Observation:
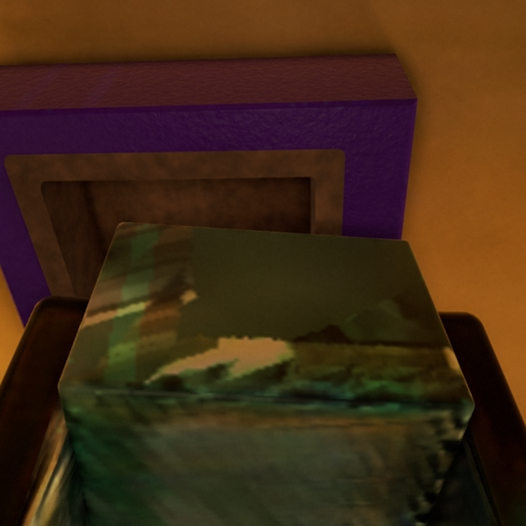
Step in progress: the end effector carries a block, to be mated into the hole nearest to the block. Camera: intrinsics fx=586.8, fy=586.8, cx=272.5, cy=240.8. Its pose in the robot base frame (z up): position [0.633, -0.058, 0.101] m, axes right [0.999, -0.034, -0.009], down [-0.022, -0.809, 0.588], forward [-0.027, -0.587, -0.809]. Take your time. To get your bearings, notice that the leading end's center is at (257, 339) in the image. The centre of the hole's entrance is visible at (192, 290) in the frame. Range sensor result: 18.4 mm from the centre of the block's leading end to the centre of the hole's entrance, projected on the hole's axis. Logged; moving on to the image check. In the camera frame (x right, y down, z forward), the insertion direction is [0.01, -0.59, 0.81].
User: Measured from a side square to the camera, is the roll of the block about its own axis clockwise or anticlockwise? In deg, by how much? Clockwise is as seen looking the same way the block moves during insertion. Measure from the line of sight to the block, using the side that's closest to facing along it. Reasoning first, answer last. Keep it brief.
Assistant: Across its leading end, its midline runs from (128, 333) to (382, 345)
Square to the camera, that would run from (129, 338) to (383, 340)
So it's rolled about 3° clockwise
So: clockwise, 3°
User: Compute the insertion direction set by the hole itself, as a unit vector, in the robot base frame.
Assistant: [0.00, 0.00, -1.00]
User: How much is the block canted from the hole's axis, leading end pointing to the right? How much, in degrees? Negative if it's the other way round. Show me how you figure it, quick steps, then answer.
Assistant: Leading end at (257, 339)
20 mm back along its center line: (255, 457)
If it were straight, that would be at (251, 459)
The difference has a component of 3.2 px to the right
At about 8.29 px/mm, that's 3.2 / 8.29 = 0.4 mm
Its back end leans asin(0.4 / 20) = 1° that way, so its leading end points to the left
So: -1
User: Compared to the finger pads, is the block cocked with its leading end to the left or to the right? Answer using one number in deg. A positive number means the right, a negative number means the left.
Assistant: 0
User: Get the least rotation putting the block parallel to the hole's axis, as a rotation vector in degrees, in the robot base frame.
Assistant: [1, -1, 0]
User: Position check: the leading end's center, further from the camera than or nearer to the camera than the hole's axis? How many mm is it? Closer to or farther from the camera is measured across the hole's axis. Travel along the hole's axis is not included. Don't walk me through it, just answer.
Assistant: nearer, 8.0 mm
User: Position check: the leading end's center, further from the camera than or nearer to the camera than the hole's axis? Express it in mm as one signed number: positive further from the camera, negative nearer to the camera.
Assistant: -8.0
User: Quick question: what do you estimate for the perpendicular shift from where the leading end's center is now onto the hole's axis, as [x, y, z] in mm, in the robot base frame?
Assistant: [-12.5, -6.0, 0.0]
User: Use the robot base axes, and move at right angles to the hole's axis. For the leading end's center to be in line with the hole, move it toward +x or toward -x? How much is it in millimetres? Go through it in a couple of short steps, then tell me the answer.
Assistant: Move to the right ≈ -11.3 mm, along [0.99, -0.17, 0.00]
Move further from the camera ≈ 8.0 mm, along [-0.17, -0.99, 0.00]
x: -11.3 × 0.99 + 8.0 × -0.17 = -12.5 mm
So: -x, 12.5 mm
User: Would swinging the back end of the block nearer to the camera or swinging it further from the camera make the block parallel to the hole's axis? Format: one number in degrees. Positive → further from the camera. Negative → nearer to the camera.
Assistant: 1
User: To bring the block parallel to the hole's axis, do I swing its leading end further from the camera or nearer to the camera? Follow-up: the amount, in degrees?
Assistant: nearer, 1°
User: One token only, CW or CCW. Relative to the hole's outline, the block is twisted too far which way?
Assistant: CW
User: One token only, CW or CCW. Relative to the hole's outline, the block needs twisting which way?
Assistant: CCW
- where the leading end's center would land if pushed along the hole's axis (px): (260, 262)
